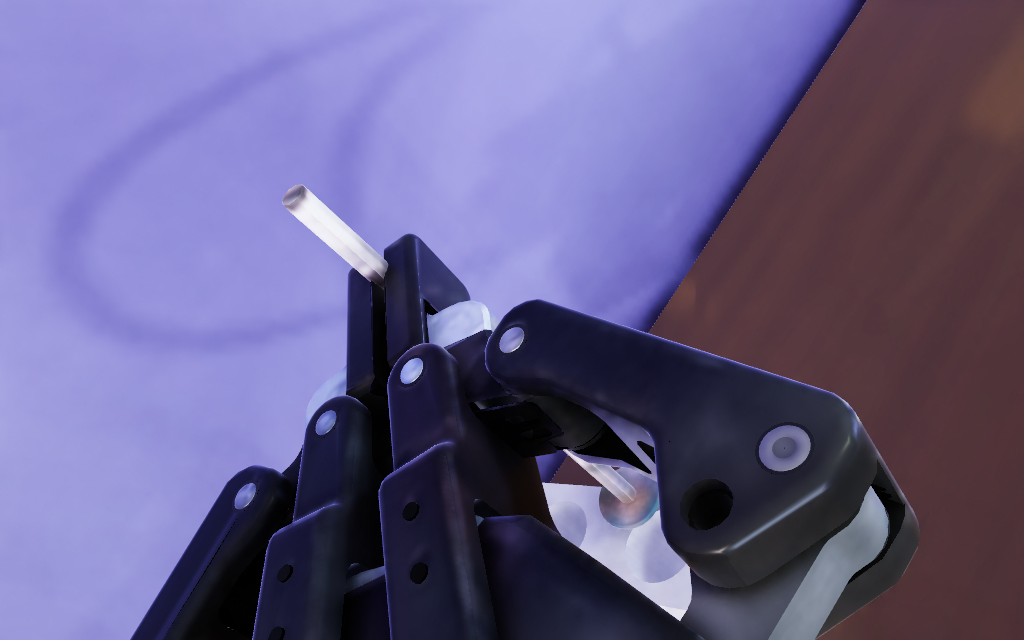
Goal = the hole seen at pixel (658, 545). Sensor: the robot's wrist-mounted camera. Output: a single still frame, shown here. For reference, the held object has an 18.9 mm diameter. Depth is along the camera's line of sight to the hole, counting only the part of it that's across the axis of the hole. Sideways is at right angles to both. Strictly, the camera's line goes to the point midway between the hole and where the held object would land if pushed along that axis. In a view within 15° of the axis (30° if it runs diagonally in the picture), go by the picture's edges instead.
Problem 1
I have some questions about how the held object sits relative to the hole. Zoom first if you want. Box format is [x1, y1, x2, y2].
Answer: [520, 390, 750, 620]
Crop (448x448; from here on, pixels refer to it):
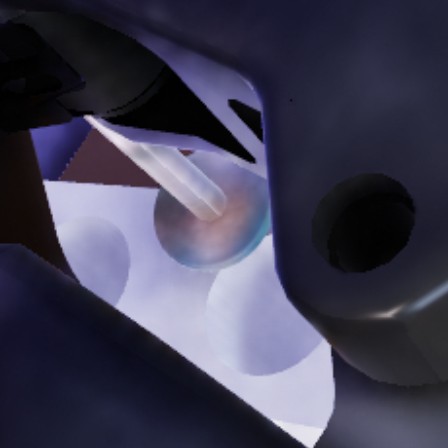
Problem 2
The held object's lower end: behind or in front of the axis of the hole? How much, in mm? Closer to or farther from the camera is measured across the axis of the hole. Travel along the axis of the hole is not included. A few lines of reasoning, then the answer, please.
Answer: Leading end at [216, 210], hole at [270, 302]
Gap along the axis ≈ 7.1 mm
Pushed straight in, it lands at [241, 231]
Its miss has a component of 67.4 px away from the viewer
Scale that way ≈ 5.56 px/mm
Offset = 67.4 / 5.56 = 12.1 mm
=> 12.1 mm behind
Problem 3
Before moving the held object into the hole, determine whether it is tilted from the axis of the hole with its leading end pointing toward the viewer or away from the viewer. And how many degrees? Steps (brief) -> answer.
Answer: If it were straight, the held object would be seen about 42° from end-on
It's seen about 35° from end-on
Its tail end leans 42 - 35 = 7° toward the viewer, so its leading end points away from the viewer
=> 7° away
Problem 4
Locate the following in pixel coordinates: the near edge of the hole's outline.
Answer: [318, 345]
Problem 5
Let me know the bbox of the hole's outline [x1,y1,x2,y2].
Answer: [205, 233, 338, 375]
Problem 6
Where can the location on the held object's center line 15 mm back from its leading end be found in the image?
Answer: [168, 167]
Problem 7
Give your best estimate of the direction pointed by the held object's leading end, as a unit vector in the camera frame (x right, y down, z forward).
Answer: [0.54, 0.53, 0.66]
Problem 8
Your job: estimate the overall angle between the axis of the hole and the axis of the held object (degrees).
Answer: 7
